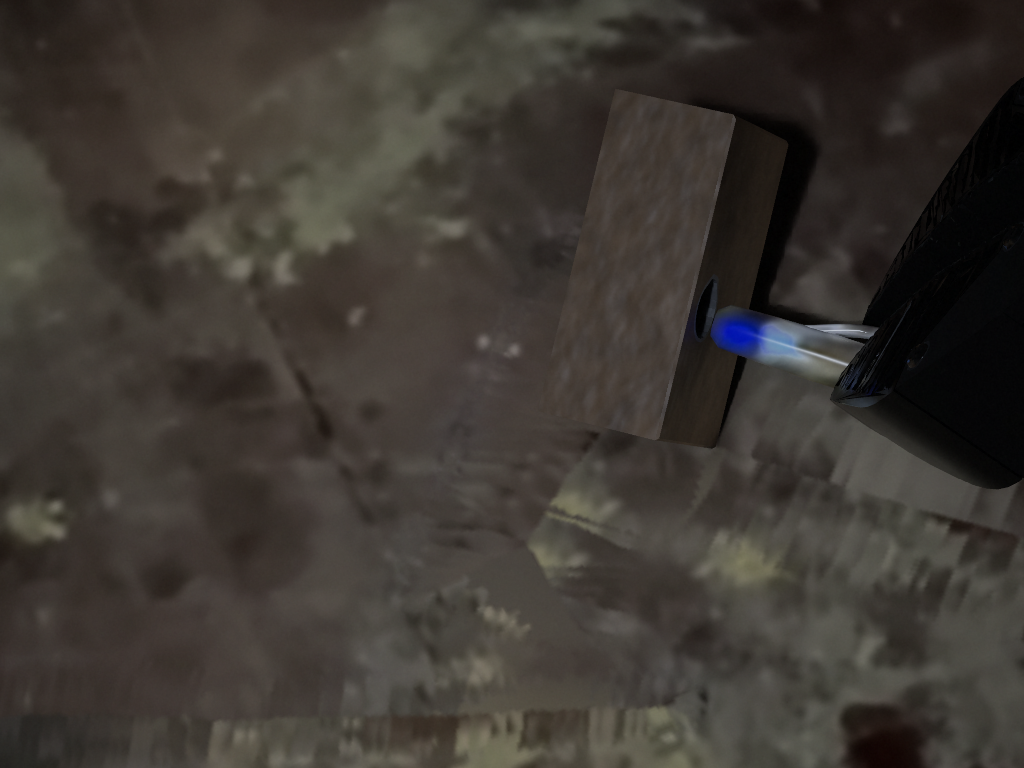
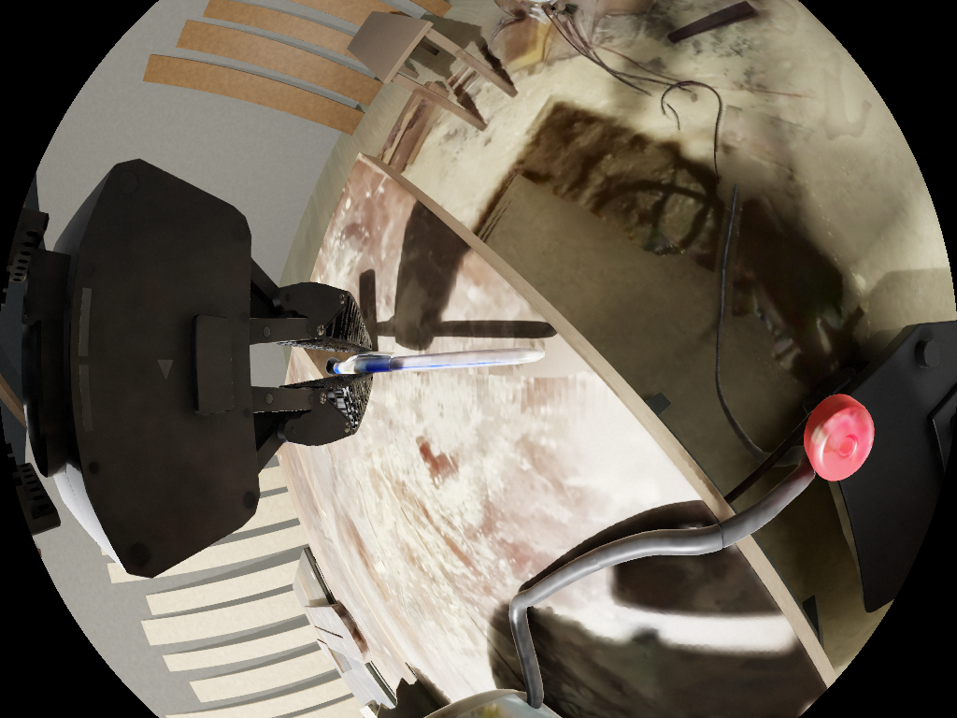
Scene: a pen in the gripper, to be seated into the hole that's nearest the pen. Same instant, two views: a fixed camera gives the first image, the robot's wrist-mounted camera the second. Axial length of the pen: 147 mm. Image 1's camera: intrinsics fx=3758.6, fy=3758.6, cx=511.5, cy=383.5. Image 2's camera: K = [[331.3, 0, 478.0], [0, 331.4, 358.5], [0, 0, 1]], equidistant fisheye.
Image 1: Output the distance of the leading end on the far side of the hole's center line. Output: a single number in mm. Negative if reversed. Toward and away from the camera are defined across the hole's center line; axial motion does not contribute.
1.7
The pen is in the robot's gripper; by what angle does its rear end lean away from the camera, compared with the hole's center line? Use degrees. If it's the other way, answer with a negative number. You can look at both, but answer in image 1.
8
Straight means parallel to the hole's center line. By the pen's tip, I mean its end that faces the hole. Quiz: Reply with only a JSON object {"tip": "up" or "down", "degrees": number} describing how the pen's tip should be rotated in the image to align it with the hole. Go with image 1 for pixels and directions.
{"tip": "down", "degrees": 5}
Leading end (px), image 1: (714, 322)
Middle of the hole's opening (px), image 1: (706, 311)
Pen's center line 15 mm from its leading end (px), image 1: (795, 349)
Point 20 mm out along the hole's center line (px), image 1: (814, 336)
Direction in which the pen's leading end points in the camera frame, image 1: [-0.93, -0.31, 0.18]
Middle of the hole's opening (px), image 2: (333, 366)
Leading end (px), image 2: (337, 367)
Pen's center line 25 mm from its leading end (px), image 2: (358, 366)
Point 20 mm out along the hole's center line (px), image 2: (345, 366)
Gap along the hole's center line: 1.5 mm
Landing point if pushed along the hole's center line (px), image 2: (336, 367)
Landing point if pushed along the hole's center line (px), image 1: (706, 320)
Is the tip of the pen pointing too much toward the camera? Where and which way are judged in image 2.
Yes
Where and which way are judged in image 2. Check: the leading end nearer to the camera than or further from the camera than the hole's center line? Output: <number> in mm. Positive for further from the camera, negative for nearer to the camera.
2.3
